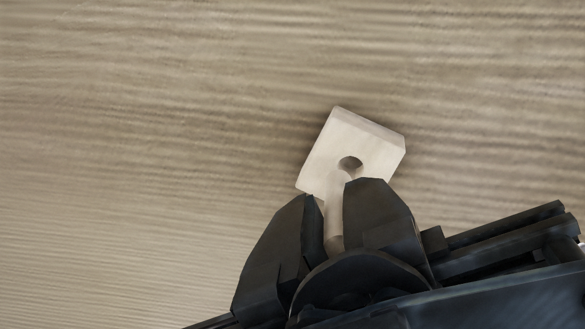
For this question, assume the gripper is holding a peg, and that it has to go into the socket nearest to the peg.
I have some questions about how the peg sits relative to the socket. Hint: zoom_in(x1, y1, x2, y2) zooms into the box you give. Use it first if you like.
zoom_in(290, 140, 390, 240)
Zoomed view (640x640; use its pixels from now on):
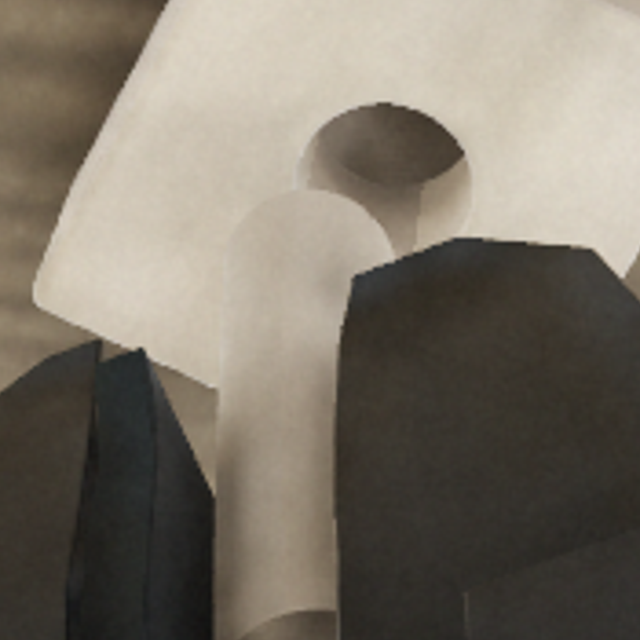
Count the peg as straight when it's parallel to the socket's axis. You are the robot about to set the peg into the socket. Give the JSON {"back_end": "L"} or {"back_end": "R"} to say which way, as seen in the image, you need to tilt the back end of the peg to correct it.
{"back_end": "L"}
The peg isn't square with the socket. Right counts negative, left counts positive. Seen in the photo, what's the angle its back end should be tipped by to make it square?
5°
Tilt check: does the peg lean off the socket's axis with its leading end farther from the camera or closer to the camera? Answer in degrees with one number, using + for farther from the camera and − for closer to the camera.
0
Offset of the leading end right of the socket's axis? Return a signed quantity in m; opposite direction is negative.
-0.0032
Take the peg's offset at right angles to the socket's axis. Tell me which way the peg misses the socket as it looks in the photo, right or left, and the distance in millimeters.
Left, 3.2 millimeters
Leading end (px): [308, 264]
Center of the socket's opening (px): [383, 190]
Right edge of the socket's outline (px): [472, 206]
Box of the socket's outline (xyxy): [296, 106, 472, 273]
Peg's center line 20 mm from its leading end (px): [312, 427]
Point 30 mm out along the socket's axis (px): [348, 411]
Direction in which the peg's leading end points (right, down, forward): [0.07, -0.36, 0.93]
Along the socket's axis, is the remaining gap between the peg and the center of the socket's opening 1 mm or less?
No
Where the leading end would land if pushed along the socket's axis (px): [324, 185]
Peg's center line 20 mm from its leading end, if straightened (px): [276, 420]
